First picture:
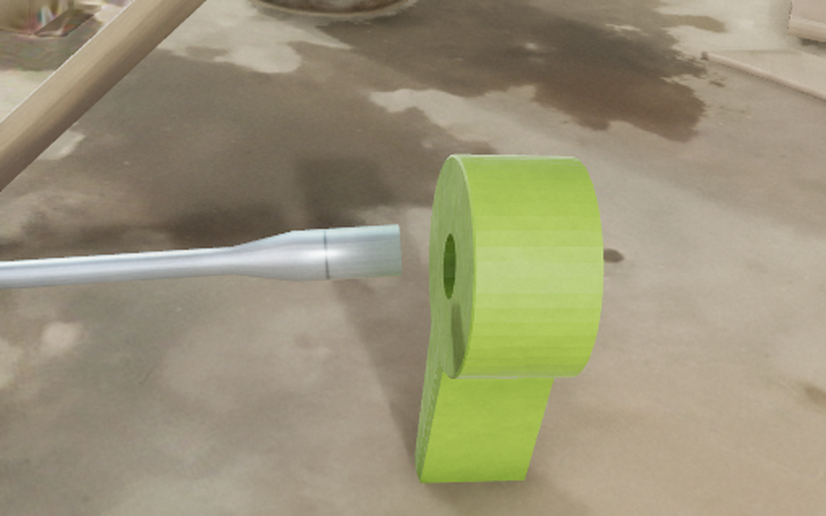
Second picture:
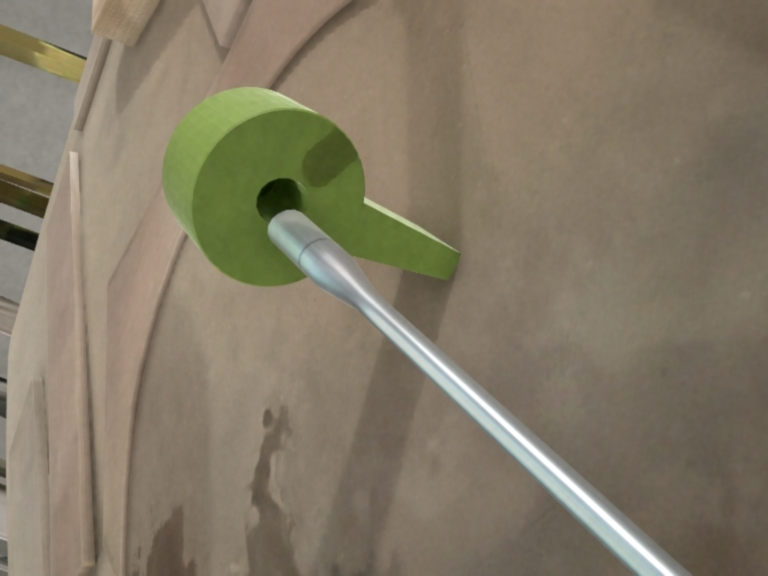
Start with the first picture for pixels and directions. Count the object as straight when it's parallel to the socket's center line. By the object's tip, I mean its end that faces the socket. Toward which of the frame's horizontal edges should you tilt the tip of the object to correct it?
Toward the bottom edge
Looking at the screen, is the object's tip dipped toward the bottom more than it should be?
No
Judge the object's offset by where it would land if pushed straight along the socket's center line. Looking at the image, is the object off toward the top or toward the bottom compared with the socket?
It's off toward the top of the image.
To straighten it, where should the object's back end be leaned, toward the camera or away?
It should be leaned toward the camera.
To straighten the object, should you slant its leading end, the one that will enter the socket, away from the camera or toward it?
away
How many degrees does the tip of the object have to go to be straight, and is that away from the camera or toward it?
9°, away from the camera
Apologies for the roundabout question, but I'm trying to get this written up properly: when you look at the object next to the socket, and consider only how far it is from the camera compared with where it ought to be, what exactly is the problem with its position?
It's too far from the camera
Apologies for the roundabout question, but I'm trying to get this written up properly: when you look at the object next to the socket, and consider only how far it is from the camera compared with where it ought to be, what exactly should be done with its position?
Move it closer to the camera
